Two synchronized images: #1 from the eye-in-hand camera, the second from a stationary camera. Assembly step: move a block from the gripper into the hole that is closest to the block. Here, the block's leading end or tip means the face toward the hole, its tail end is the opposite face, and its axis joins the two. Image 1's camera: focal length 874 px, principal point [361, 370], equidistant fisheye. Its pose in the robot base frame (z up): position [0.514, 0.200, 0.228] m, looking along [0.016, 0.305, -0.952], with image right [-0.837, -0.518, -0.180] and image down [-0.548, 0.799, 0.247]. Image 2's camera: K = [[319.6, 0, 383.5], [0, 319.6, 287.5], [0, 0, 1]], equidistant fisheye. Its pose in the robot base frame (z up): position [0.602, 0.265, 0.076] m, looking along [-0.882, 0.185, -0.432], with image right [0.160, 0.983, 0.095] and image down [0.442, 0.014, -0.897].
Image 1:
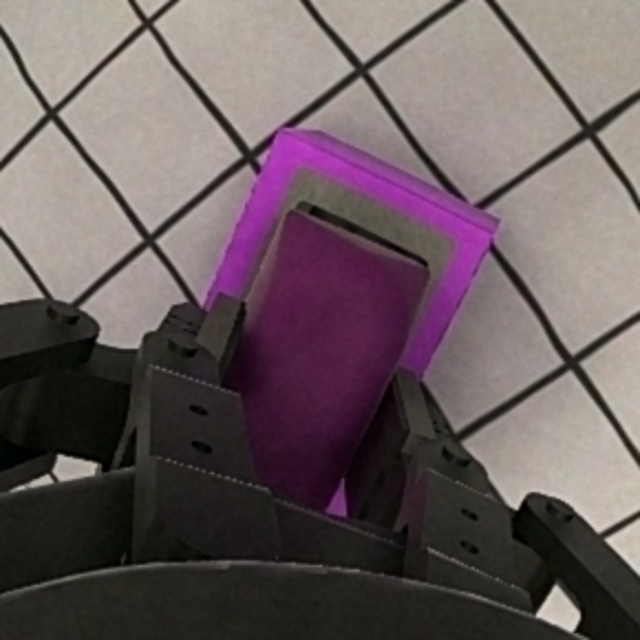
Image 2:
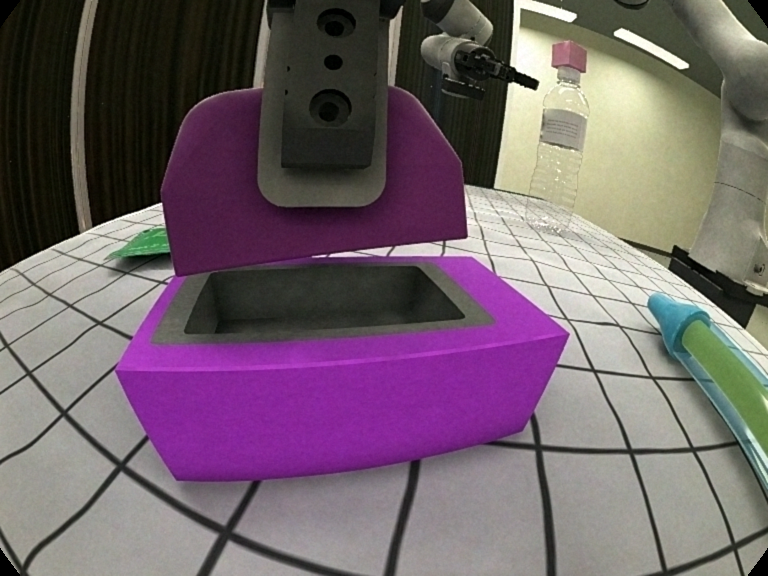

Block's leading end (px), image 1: [296, 365]
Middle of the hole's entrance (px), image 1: [306, 356]
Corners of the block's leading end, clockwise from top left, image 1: [287, 204], [421, 263], [305, 513], [177, 463]
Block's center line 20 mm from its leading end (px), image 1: [297, 390]
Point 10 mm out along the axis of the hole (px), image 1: [295, 366]
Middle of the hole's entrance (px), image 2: [323, 292]
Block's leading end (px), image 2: [320, 247]
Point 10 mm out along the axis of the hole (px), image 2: [324, 255]
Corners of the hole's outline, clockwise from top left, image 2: [211, 271], [419, 265], [468, 318], [180, 334]
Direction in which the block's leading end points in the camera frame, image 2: [0.08, 0.97, 0.24]
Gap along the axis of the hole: 12 mm
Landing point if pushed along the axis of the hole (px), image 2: [319, 292]
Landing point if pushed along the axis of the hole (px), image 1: [309, 353]
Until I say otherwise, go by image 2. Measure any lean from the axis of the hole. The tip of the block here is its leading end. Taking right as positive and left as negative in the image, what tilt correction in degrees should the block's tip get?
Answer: -8°
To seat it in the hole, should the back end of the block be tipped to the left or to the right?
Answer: right
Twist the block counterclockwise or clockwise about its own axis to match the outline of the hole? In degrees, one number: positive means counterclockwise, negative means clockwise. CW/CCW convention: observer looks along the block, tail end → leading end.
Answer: -1
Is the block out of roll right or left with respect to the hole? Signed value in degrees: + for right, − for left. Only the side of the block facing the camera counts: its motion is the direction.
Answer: 1
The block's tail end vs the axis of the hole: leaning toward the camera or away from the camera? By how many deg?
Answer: 13° away
